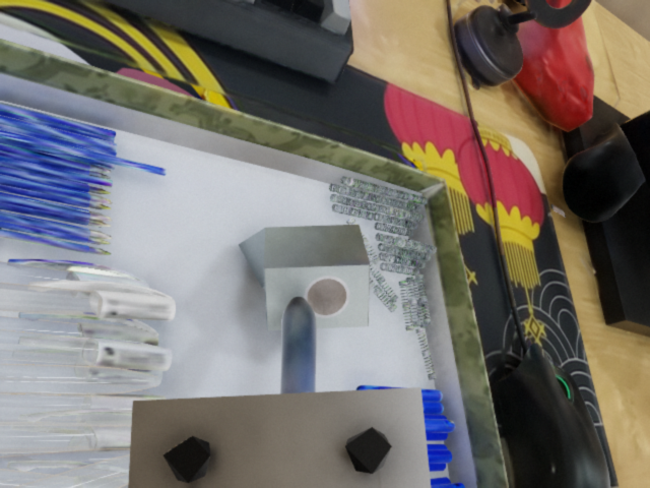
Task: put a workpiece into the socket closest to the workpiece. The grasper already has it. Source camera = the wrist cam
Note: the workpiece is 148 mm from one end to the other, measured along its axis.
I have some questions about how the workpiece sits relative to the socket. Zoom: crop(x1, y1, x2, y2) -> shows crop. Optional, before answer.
crop(240, 240, 390, 390)
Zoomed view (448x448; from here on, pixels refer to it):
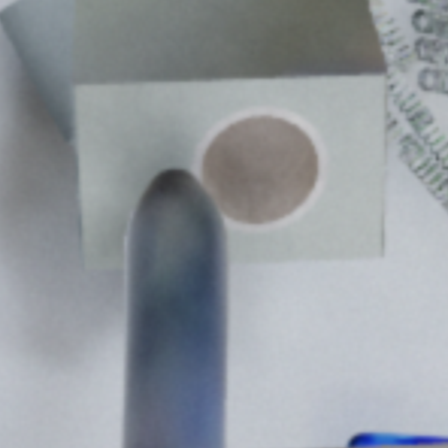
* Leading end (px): x=174, y=187
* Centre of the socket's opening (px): x=259, y=170
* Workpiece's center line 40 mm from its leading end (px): x=178, y=396
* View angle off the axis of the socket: 30 degrees
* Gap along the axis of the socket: 3.3 mm
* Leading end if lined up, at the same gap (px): x=261, y=183
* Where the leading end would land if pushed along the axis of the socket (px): x=174, y=174
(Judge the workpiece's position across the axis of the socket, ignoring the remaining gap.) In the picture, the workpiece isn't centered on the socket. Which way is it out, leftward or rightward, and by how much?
Leftward, 11.2 mm
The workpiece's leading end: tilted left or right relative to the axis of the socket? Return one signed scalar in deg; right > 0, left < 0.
1
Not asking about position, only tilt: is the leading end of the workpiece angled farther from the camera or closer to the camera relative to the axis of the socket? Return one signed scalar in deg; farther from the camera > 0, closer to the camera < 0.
-6
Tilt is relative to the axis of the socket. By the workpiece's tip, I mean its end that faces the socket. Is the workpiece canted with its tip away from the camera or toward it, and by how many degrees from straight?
Tip toward the camera, 6°
